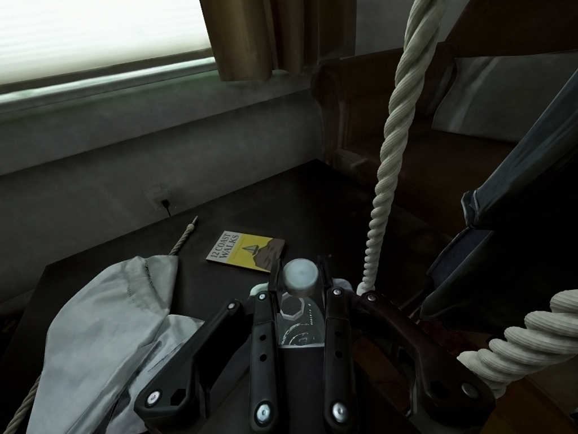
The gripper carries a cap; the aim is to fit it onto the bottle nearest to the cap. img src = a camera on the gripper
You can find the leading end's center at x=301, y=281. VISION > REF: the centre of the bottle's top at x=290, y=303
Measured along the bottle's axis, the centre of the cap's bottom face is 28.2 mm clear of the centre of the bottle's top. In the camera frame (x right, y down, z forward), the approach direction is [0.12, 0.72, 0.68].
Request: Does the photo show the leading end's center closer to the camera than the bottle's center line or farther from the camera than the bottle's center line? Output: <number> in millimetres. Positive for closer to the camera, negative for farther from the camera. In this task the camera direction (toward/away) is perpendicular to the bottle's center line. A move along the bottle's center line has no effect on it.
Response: -4.0
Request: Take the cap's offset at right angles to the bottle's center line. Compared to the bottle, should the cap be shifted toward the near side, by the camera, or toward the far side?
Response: Toward the near side, 4.0 mm.
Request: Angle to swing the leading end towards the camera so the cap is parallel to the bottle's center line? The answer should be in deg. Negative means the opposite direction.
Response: -4
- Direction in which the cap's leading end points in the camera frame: [0.13, 0.77, 0.63]
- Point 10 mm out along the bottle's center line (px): x=289, y=298
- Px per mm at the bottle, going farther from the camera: 1.1
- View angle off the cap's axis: 32°
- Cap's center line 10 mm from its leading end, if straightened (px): x=300, y=274
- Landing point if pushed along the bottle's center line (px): x=303, y=296
